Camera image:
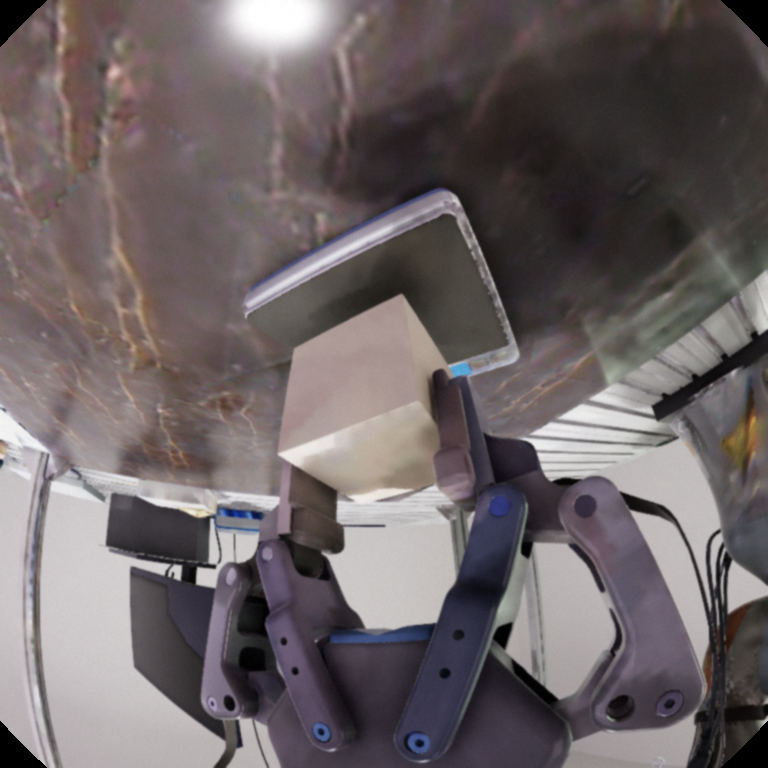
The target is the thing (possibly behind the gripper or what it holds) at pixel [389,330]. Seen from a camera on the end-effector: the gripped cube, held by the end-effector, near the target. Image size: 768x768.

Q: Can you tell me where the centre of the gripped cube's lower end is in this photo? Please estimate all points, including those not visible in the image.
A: (377, 360)

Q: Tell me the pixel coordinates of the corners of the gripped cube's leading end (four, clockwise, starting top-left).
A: (293, 347), (402, 292), (452, 372), (359, 410)

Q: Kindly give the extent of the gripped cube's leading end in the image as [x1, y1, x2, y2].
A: [293, 292, 452, 410]

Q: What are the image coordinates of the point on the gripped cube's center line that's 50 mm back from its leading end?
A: (383, 466)

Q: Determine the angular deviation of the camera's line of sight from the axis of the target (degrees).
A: 52 degrees

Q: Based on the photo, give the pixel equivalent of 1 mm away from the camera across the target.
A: 1.3

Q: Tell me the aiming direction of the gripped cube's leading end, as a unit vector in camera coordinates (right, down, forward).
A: [-0.05, -0.75, 0.66]

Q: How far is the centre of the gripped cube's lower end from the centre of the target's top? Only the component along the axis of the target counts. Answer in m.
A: 0.0205 m

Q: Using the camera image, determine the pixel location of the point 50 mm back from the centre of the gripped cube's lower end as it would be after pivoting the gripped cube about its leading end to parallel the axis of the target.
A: (384, 476)

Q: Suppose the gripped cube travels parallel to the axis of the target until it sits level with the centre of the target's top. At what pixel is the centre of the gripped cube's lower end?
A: (374, 323)

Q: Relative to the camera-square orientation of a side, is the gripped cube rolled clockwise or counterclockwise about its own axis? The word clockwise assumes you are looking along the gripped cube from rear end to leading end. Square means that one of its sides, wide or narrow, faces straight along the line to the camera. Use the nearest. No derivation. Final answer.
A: Counterclockwise

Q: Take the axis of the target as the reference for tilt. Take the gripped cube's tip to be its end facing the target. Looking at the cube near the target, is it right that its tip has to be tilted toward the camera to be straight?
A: Yes

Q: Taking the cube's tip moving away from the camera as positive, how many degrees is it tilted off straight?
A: 12°

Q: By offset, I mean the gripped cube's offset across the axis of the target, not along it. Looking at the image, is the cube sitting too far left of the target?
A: Yes

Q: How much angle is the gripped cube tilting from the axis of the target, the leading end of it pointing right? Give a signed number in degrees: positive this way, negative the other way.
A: 0

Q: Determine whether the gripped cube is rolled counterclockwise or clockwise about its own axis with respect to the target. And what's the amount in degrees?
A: 0 degrees

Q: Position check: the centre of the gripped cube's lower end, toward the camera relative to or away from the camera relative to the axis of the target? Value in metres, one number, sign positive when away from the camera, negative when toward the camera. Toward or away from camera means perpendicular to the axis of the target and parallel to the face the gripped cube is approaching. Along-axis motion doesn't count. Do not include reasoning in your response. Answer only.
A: -0.0059

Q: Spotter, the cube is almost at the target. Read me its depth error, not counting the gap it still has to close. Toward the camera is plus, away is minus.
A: +5.9 mm
